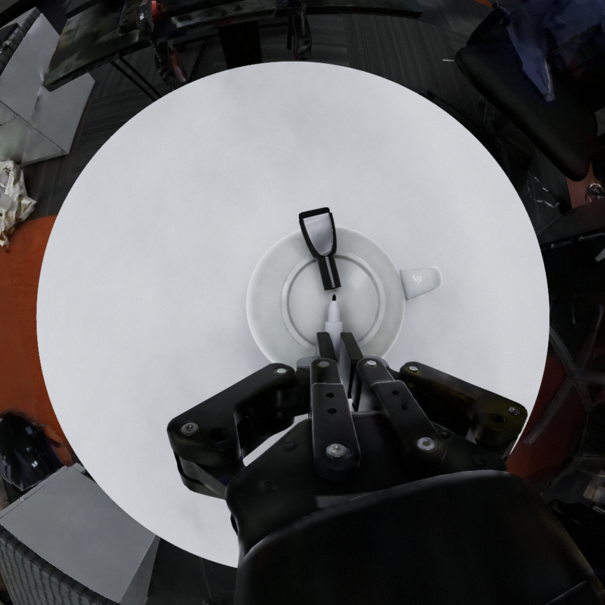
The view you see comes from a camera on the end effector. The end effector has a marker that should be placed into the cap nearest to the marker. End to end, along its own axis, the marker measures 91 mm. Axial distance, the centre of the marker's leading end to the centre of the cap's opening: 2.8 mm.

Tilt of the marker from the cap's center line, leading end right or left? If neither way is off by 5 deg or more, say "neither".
right

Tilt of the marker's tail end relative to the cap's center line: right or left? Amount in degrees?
left, 14 deg
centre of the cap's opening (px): (332, 288)
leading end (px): (334, 293)
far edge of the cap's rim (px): (333, 289)
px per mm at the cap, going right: 1.8
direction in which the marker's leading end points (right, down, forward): [0.01, -1.00, -0.01]
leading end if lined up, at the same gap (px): (334, 293)
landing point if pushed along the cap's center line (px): (333, 288)
